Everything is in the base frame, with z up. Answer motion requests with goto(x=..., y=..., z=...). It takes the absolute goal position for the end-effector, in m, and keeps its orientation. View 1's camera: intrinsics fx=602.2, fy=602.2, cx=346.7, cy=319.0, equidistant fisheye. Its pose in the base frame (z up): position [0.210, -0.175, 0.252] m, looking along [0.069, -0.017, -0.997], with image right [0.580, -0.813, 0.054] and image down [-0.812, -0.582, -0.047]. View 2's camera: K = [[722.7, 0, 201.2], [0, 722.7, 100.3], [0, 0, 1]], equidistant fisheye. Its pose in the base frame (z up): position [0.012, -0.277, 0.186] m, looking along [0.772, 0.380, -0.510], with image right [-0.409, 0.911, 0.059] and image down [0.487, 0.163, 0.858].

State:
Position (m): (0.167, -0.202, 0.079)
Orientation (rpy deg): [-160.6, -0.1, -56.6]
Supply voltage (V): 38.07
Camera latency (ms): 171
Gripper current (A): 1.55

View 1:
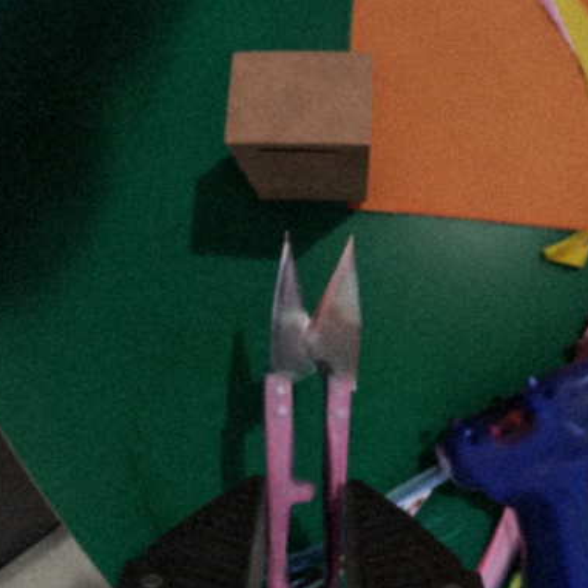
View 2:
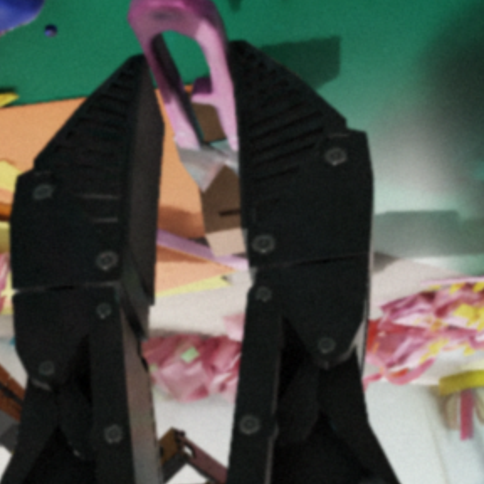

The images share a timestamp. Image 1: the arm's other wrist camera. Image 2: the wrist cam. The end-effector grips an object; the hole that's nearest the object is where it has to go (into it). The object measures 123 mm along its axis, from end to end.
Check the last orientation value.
[-160.6, -0.1, -56.6]
